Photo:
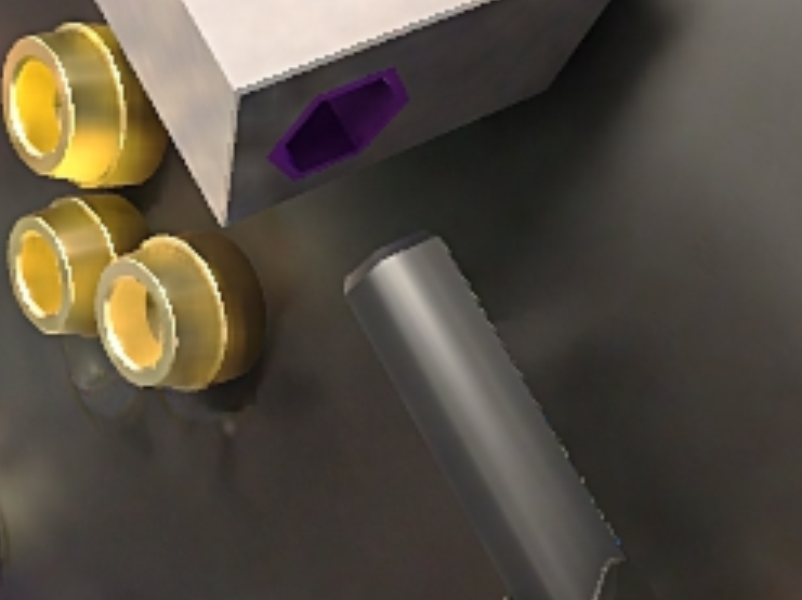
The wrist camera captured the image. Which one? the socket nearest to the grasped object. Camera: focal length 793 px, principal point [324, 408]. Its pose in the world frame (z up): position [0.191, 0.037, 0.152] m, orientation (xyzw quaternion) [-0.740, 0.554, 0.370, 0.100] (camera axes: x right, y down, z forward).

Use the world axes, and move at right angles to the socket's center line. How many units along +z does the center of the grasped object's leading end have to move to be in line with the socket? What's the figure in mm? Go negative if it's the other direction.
-1.8

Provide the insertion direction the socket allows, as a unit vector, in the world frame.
[0.66, 0.75, 0.00]

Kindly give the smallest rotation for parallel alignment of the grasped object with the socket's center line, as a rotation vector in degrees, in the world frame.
[1, -1, 0]

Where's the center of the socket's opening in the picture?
[340, 128]

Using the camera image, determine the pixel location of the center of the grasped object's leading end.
[389, 258]

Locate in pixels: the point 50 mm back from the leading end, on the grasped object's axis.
[575, 584]

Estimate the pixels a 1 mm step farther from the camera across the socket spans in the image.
3.0

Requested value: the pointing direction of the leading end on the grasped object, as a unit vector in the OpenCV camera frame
[-0.47, -0.87, 0.14]

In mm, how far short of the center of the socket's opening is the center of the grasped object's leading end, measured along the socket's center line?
19.8 mm

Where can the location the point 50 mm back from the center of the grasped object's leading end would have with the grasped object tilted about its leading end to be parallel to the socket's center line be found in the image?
[578, 581]

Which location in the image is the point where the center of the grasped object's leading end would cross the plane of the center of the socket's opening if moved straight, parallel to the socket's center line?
[320, 140]
